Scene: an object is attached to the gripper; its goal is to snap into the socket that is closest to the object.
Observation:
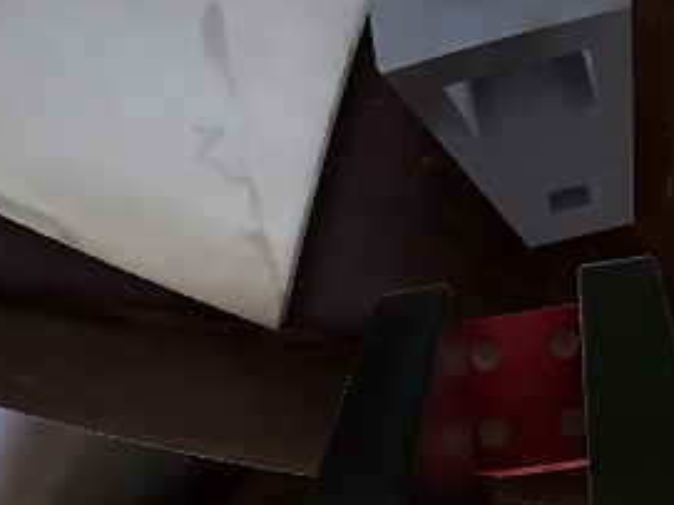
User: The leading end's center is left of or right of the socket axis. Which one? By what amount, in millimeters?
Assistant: 5.2 mm left

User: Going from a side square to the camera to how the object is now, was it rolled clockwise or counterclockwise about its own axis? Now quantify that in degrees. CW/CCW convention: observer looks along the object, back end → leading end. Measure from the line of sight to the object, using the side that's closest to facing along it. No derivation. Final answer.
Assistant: 8° counterclockwise

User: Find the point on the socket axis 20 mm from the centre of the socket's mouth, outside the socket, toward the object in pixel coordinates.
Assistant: (566, 263)

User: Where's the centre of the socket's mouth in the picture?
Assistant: (527, 96)

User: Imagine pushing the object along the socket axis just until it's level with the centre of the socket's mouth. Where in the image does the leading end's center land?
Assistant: (483, 105)

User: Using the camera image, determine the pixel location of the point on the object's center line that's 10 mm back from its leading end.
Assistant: (543, 422)

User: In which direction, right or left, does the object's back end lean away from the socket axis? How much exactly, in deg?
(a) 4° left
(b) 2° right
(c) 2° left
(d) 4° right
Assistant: a

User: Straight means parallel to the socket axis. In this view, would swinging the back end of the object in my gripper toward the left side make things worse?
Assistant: Yes

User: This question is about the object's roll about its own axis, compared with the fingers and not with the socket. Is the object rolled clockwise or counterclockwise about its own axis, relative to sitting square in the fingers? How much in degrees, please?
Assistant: 0°

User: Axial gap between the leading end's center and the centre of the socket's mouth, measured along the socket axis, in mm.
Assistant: 26.1 mm

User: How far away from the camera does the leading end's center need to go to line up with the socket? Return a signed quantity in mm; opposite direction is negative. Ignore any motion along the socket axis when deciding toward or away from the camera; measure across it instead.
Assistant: 0.4

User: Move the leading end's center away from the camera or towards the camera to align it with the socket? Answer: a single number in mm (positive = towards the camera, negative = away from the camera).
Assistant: -0.4

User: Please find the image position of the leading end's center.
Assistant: (531, 328)

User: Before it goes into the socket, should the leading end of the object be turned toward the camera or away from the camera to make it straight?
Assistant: toward

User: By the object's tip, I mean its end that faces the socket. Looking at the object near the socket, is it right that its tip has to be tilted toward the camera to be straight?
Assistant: Yes

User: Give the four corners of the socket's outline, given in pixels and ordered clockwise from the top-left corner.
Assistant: (443, 87), (589, 48), (598, 105), (477, 137)

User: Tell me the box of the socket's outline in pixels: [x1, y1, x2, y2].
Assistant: [443, 48, 598, 137]
